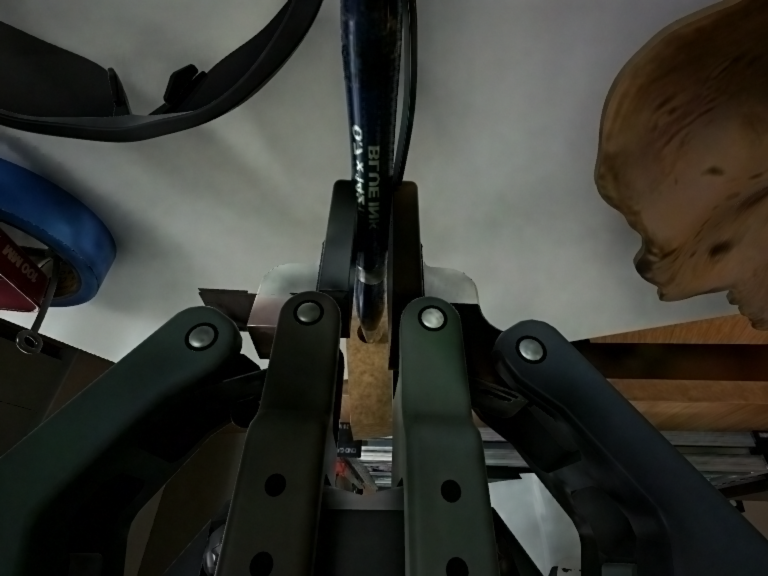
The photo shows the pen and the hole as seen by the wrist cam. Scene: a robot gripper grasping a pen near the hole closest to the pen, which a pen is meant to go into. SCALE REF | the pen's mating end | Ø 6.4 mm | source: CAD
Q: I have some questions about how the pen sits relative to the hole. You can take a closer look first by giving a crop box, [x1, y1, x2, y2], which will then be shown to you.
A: [320, 300, 420, 400]
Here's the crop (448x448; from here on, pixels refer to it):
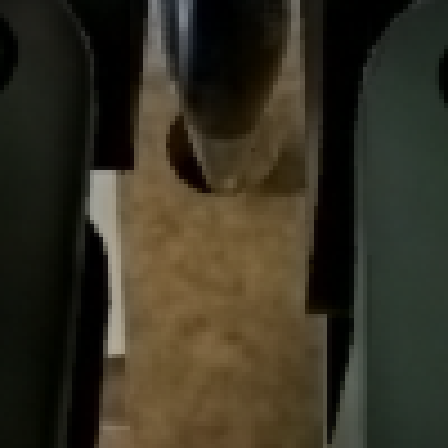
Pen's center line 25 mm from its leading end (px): [224, 55]

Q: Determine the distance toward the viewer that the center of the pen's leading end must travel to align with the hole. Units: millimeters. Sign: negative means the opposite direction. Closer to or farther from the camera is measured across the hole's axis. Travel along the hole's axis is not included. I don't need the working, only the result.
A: -7.2

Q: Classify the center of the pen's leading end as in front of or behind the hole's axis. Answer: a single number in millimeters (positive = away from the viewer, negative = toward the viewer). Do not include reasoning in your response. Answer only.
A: -7.2
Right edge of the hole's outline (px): [279, 142]
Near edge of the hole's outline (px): [224, 195]
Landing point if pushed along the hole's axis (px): [223, 206]
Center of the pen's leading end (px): [223, 184]
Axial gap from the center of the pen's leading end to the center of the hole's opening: 5.0 mm
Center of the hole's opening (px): [223, 144]
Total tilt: 1 deg
